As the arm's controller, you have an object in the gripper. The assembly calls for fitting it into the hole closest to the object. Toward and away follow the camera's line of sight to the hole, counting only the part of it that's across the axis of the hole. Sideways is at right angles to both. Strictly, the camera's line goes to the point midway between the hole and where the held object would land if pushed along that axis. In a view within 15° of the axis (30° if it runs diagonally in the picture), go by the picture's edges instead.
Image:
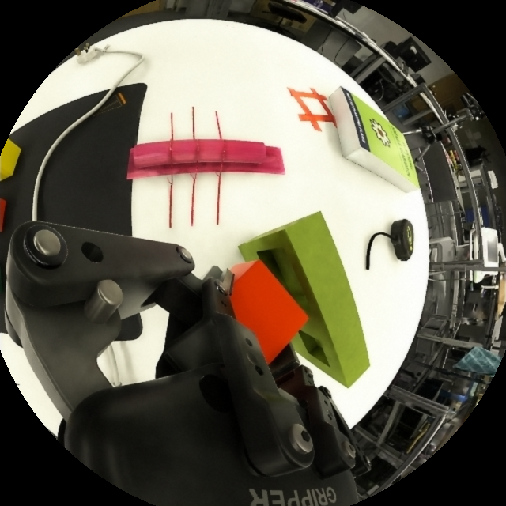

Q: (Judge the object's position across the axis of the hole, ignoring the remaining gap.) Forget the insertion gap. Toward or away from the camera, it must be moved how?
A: Away from the camera

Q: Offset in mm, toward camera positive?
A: 11.4 mm

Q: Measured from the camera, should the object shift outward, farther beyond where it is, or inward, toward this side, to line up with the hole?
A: Outward

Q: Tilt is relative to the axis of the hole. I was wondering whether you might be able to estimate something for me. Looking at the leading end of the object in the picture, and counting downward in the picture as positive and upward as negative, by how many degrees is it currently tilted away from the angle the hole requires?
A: -14°
